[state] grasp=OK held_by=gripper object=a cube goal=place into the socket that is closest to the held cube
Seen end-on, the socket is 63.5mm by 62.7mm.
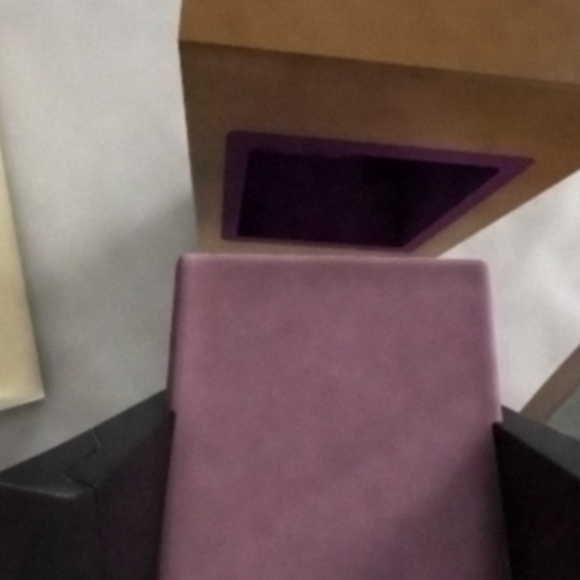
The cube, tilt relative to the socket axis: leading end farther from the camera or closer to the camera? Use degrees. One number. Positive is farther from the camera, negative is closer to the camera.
-2

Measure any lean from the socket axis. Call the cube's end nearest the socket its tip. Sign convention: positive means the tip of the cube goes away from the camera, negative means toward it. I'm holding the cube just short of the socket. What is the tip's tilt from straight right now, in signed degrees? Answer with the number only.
-2

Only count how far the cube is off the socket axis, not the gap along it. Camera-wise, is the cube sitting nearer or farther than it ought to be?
nearer

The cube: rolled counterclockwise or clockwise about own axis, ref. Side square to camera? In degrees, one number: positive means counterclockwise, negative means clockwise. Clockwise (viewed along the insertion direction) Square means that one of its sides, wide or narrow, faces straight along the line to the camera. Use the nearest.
-4

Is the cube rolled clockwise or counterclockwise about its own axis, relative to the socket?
counterclockwise

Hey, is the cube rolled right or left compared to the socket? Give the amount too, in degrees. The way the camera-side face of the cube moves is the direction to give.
left, 9°

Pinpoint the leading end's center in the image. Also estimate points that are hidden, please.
(319, 286)

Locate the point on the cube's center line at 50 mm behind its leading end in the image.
(318, 494)

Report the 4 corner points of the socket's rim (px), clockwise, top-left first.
(250, 145), (504, 168), (401, 248), (236, 236)

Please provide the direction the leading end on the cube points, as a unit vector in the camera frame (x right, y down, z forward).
[0.03, -0.97, 0.23]

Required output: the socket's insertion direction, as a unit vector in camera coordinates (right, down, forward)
[0.04, -0.97, 0.26]

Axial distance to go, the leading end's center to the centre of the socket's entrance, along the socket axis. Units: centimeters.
2.82 cm

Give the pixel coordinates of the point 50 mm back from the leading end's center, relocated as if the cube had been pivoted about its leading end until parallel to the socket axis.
(318, 496)

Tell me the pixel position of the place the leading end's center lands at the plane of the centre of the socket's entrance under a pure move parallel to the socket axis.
(319, 186)

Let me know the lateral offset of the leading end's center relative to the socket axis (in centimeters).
1.71 cm
